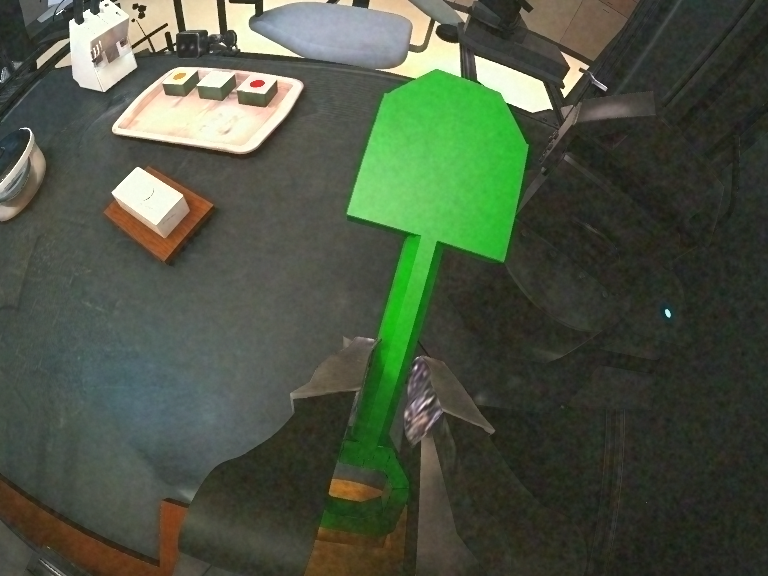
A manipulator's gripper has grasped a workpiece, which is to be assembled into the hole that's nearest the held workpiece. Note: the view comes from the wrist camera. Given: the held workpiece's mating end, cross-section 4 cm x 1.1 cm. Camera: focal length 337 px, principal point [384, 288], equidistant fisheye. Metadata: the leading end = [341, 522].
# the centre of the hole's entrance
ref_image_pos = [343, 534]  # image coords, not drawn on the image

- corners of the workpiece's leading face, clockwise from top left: [299, 504], [382, 520], [384, 538], [296, 522]
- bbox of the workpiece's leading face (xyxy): [296, 504, 384, 538]
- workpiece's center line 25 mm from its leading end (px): [355, 476]
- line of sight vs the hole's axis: 43°
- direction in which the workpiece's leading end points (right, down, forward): [-0.27, 0.96, 0.04]
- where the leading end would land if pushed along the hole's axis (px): [336, 541]
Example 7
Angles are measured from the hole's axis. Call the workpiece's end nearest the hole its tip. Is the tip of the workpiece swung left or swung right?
It's swung left.
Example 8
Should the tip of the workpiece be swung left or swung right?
It should be swung right.
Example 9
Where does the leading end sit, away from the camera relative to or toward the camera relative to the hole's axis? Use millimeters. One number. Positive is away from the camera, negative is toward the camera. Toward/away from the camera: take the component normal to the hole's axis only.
-5.0
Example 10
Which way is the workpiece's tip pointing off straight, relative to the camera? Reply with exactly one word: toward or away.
toward
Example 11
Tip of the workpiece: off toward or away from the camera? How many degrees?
Toward, 3°
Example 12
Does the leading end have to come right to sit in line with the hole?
yes
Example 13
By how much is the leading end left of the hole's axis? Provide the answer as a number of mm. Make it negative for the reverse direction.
2.1
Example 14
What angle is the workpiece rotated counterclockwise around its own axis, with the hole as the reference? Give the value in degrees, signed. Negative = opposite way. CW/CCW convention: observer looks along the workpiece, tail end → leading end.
0
